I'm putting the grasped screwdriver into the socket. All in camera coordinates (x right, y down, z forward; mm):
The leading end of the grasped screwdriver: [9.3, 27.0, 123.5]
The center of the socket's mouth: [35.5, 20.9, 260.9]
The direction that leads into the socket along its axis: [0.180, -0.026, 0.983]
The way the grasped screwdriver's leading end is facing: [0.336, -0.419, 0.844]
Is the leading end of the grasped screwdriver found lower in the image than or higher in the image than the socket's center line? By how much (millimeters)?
2.6 mm lower

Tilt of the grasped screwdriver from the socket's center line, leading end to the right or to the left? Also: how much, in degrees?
10 degrees right

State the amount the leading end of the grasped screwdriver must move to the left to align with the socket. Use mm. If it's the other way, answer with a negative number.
-1.1

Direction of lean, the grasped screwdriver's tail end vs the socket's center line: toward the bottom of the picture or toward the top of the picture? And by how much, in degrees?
23 degrees down
